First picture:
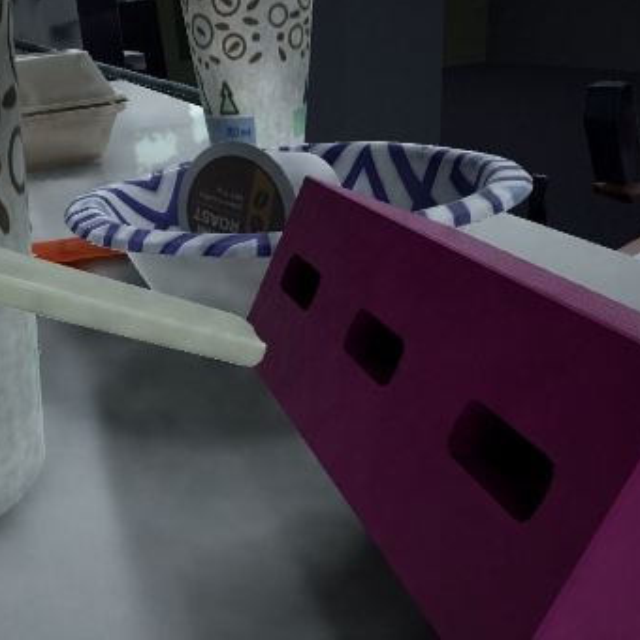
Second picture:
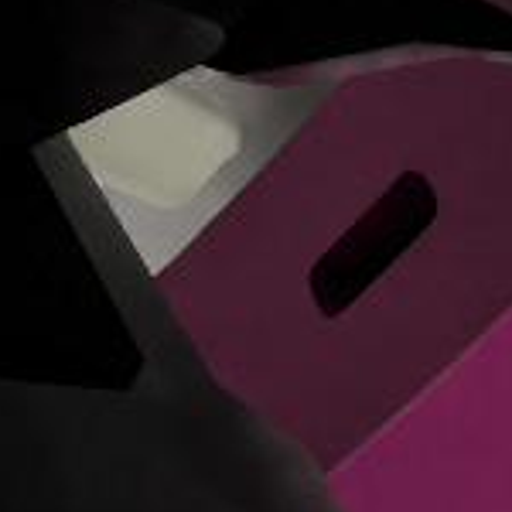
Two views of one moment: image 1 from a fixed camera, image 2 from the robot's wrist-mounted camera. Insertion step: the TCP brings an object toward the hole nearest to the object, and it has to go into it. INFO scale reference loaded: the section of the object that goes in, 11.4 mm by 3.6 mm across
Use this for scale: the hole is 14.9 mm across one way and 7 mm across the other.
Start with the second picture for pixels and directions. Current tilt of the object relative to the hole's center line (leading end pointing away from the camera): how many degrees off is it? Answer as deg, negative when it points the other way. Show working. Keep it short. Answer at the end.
Leading end at (211, 167)
10 mm back along its center line: (123, 122)
If it were straight, that would be at (123, 122)
The difference has a component of 0.7 px away from the camera
At about 6.42 px/mm, that's 0.7 / 6.42 = 0.1 mm
Its rear end leans asin(0.1 / 10) = 1° that way, so its leading end points towards the camera
So: -1
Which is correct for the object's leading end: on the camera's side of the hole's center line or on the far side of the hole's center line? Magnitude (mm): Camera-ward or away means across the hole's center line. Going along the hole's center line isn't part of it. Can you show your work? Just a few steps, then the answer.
The second picture: leading end at (211, 167), hole at (371, 243)
The first picture: leading end at (256, 343), hole at (371, 345)
Let g be the gap along the axis, d the offset away from the second picture's camera, and s the offset downward in the second picture
s ≈ 0.1 mm
In the second picture it looks 15.3 mm out along the axis: 0.73 g + 0.69 d = 15.3
In the first picture it looks 4.1 mm across the axis (down is positive): 0.98 d - 0.18 s = 4.1
Solving: g = 17.0 mm, d = 4.2 mm
So: 4.2 mm to the far side
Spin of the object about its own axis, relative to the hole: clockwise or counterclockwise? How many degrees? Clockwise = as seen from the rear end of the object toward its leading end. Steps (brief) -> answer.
Across its leading end, its midline runs from (173, 206) to (249, 126)
Matched to the hole, that would run from (173, 206) to (249, 125)
So it's rolled about 1° clockwise
So: 1 deg clockwise
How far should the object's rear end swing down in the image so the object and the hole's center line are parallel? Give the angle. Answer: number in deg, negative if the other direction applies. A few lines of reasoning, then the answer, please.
Leading end at (211, 167)
10 mm back along its center line: (123, 122)
If it were straight, that would be at (123, 122)
The difference has a component of 0.5 px up in the image
At about 12.48 px/mm, that's 0.5 / 12.48 = 0.0 mm
Its rear end leans asin(0.0 / 10) = 0° that way
So: 0
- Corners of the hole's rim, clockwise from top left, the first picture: (359, 304), (408, 344), (385, 391), (340, 346)
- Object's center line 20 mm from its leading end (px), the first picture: (111, 304)
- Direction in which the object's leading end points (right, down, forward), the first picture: [0.93, 0.26, 0.28]
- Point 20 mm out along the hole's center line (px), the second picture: (213, 166)
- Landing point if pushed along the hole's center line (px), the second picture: (344, 232)
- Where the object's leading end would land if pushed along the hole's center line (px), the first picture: (366, 374)
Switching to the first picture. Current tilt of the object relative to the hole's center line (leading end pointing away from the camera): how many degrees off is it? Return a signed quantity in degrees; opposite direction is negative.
0
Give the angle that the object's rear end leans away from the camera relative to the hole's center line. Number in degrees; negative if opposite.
0
